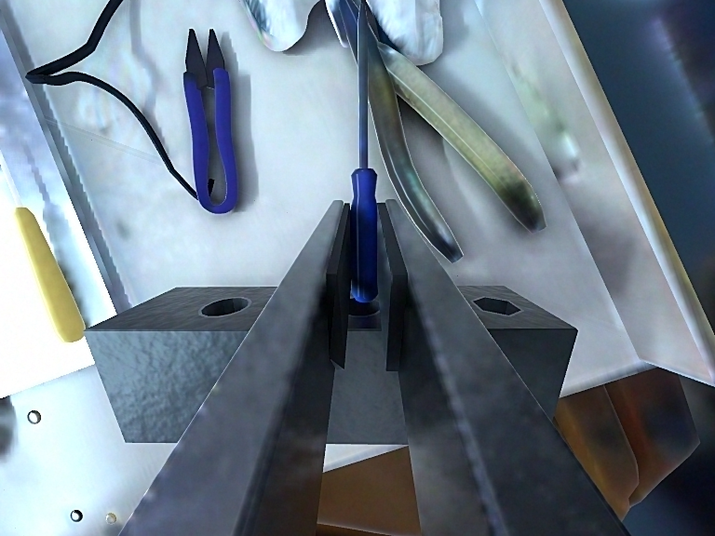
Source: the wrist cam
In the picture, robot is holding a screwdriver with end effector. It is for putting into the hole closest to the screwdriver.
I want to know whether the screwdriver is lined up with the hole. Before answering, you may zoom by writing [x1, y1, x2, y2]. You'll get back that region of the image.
[300, 190, 450, 340]
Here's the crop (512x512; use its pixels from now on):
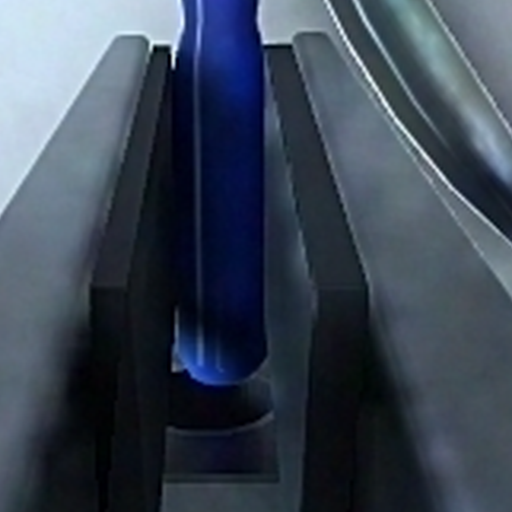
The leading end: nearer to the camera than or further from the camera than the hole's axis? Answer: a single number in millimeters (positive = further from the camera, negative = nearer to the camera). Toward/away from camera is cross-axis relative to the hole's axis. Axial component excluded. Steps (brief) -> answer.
Leading end at (222, 371), hole at (204, 396)
Gap along the axis ≈ 0.8 mm
Pushed straight in, it lands at (222, 377)
Its miss has a component of 19.0 px further from the camera
Scale that way ≈ 3.54 px/mm
Offset = 19.0 / 3.54 = 5.4 mm
So: 5.4
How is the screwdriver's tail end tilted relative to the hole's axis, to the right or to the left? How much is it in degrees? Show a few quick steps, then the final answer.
Leading end at (222, 371)
30 mm back along its center line: (221, 124)
If it were straight, that would be at (222, 124)
The difference has a component of 1.2 px to the left
At about 8.95 px/mm, that's 1.2 / 8.95 = 0.1 mm
Its tail end leans asin(0.1 / 30) = 0° that way
So: 0 degrees
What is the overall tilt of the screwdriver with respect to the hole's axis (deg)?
1
